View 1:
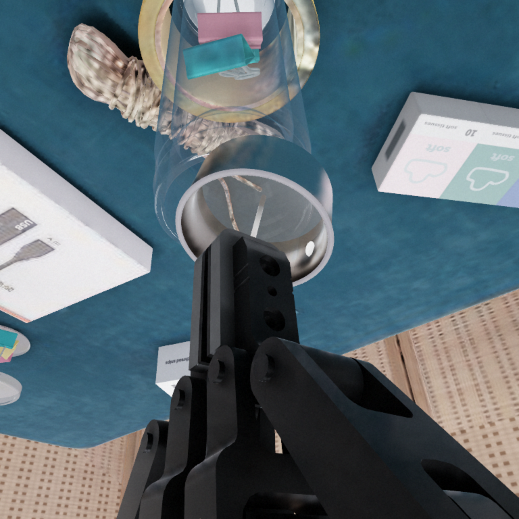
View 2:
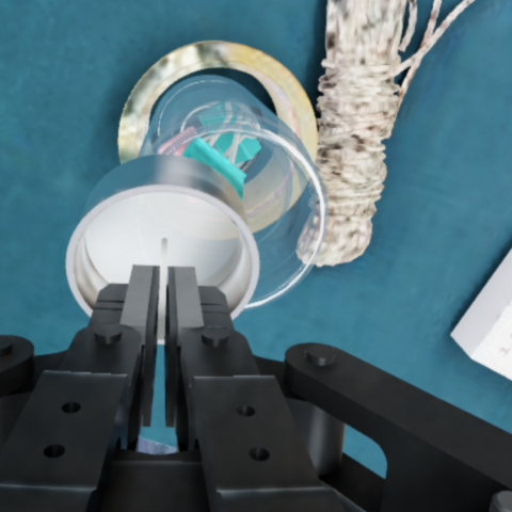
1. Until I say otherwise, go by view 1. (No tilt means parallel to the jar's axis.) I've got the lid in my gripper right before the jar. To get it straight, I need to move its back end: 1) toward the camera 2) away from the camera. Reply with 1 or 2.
2
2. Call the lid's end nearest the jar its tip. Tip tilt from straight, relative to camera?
7.4° away from the camera.
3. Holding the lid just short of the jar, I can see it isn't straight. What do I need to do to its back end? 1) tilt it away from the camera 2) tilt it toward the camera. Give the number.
1
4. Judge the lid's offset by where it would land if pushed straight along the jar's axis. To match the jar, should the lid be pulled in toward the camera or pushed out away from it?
Pushed out
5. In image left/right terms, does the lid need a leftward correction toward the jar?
Yes
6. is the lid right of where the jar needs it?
yes
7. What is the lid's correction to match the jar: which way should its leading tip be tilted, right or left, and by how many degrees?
Left, 12.4 degrees
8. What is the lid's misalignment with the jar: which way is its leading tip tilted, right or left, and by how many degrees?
Right, 12.4 degrees
